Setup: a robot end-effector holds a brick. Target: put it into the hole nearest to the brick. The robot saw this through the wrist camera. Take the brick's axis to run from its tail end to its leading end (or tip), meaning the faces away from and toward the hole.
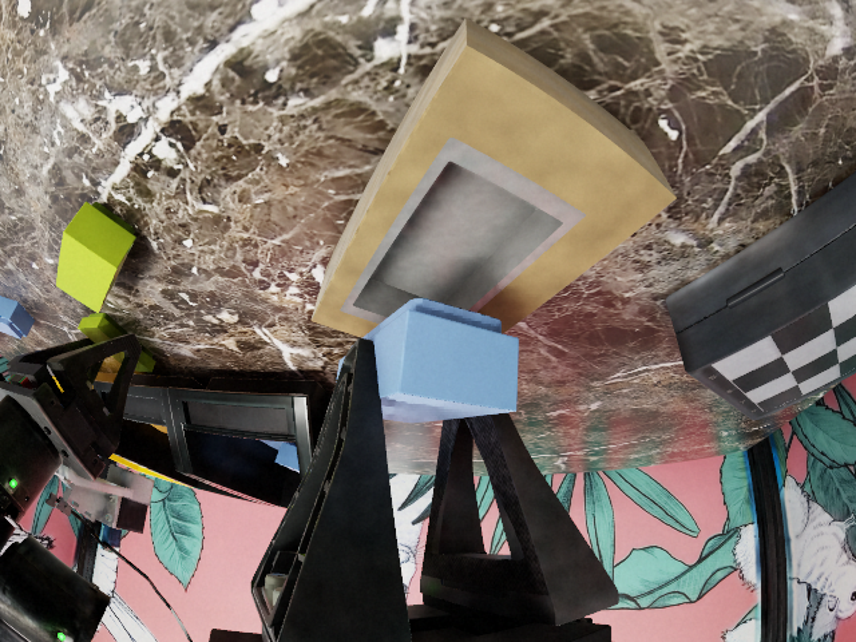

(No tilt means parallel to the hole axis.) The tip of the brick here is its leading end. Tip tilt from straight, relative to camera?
13.8° toward the camera.
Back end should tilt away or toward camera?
toward
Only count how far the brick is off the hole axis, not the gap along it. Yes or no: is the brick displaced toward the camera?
No
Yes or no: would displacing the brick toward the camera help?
Yes
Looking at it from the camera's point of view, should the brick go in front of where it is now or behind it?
front
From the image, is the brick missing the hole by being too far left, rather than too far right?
Yes
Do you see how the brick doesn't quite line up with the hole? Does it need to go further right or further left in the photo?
It needs to go further right.
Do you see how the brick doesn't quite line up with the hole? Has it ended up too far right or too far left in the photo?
It's ended up too far left.
